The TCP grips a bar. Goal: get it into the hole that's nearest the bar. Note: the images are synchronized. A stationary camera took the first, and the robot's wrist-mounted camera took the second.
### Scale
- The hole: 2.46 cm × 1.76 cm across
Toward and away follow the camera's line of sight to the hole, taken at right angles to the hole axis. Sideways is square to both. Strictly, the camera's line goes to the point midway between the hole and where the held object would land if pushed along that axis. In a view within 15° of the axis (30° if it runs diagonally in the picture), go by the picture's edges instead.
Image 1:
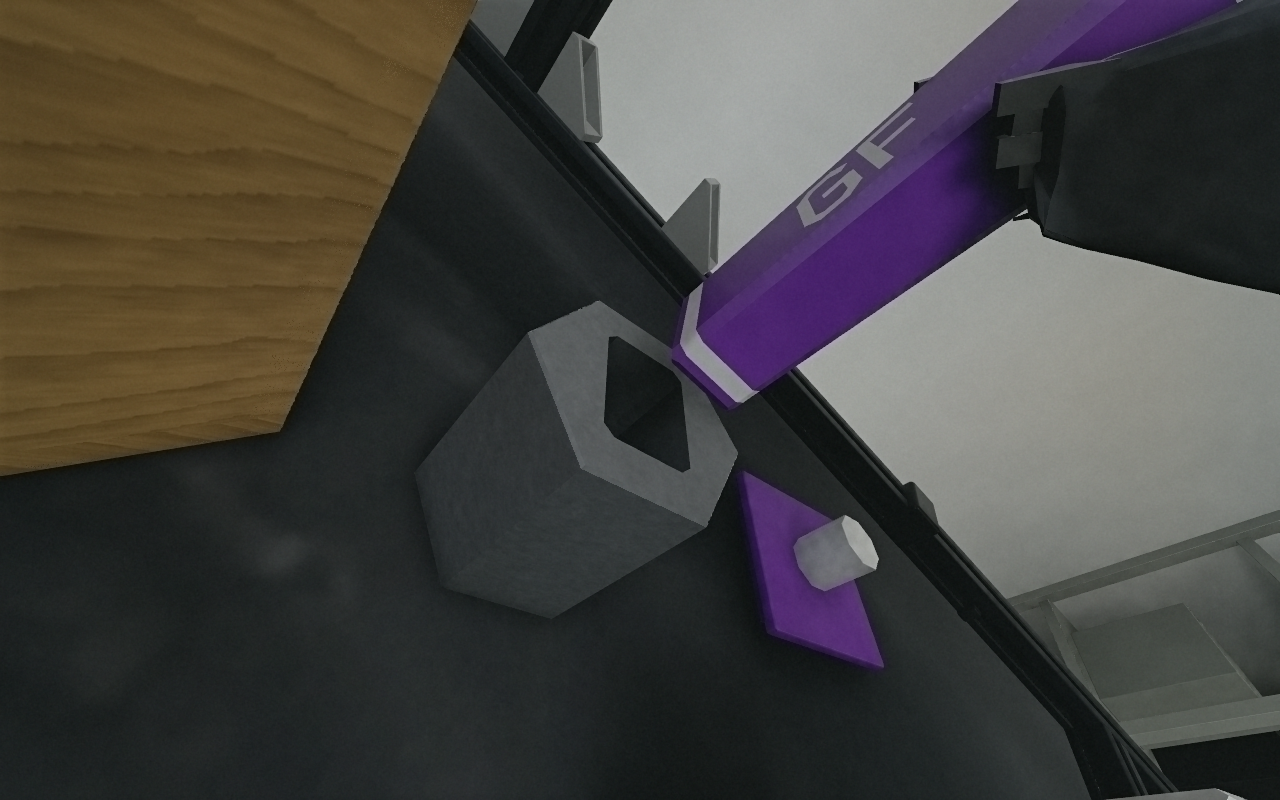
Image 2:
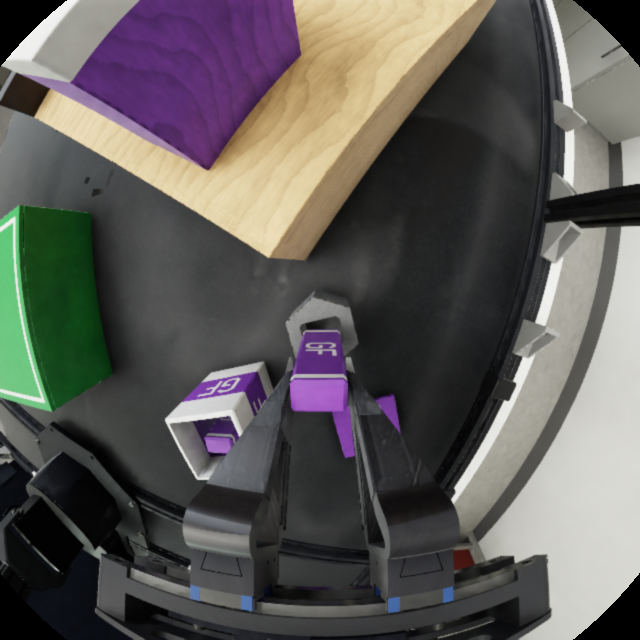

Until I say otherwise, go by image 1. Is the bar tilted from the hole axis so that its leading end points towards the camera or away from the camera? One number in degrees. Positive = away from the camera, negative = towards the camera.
-1
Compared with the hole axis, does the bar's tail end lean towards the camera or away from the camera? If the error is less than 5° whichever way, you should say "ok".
ok
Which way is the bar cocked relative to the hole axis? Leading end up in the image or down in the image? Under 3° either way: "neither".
neither
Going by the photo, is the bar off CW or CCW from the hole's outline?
It's off 13° CW.
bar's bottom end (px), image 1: [700, 355]
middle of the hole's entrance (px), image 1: [647, 399]
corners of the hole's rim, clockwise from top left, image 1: [609, 330], [680, 376], [691, 477], [603, 431]
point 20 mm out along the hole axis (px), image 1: [734, 324]
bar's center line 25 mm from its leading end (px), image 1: [840, 244]
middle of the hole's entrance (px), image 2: [322, 333]
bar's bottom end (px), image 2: [321, 339]
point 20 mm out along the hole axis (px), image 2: [321, 343]
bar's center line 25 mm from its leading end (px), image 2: [321, 356]
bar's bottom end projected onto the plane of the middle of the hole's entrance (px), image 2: [322, 334]
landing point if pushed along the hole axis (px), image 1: [649, 400]
